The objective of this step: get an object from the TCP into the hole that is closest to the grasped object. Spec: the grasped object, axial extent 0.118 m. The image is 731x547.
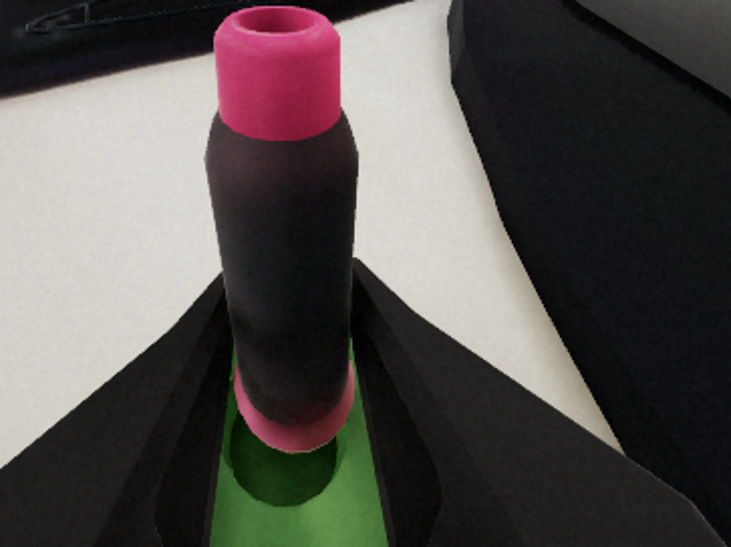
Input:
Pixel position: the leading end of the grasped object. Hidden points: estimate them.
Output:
[294, 380]
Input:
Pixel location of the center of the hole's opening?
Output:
[283, 416]
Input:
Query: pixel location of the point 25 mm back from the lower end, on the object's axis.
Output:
[293, 344]
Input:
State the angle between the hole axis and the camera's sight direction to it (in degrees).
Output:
13
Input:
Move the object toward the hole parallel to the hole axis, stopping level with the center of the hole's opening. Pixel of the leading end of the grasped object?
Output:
[294, 382]
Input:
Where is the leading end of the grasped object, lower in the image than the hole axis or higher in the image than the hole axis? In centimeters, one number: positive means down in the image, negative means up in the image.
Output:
-0.97
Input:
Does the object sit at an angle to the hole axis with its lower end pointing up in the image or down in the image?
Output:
Down
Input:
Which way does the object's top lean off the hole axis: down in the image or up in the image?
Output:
Up
